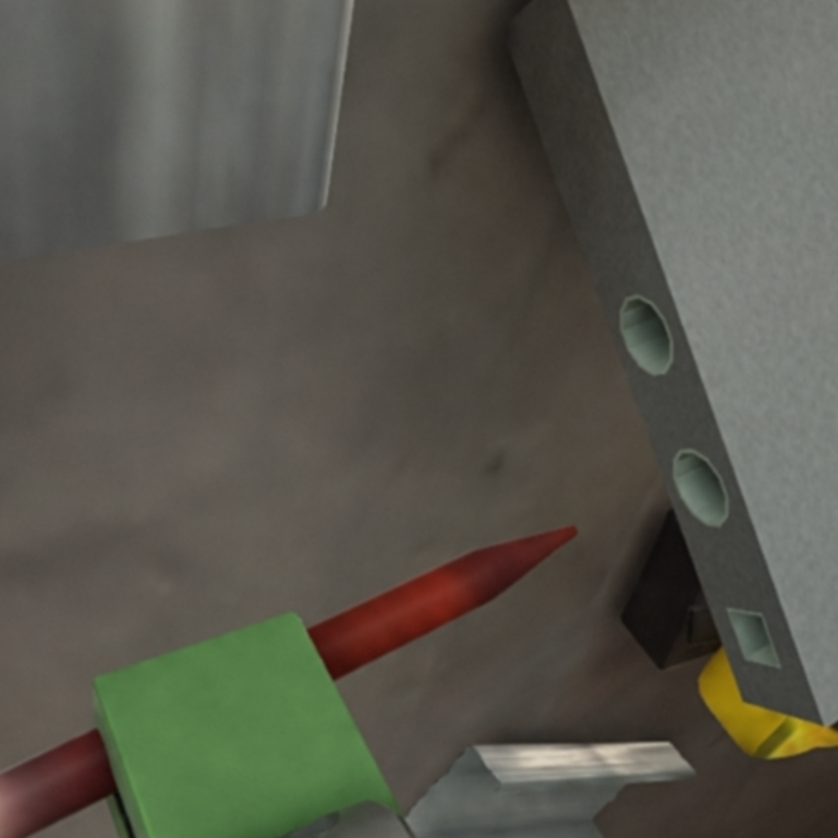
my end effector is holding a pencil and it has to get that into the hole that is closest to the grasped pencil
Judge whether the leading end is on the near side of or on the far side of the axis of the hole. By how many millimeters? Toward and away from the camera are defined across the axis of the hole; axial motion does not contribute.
Far side, 2.4 mm
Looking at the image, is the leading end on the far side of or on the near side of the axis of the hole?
Far side
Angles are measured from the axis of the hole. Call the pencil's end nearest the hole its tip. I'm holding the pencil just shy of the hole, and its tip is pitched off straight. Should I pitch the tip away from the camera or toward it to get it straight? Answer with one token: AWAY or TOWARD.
TOWARD
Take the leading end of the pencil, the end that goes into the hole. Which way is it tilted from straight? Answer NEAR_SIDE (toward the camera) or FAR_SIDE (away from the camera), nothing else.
FAR_SIDE
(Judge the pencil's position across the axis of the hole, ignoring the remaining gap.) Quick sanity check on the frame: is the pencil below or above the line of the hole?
Above
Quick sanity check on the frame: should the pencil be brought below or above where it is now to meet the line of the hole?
Below
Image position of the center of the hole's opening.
(700, 487)
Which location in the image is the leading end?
(576, 528)
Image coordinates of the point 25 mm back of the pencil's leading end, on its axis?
(437, 596)
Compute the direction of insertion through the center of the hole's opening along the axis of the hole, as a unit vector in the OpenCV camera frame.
[0.86, -0.35, 0.37]
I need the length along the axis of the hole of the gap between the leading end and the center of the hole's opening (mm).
19.6 mm
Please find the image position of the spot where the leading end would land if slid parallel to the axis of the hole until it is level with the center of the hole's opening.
(685, 477)
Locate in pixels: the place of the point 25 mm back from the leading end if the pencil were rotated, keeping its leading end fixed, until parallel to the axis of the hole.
(422, 601)
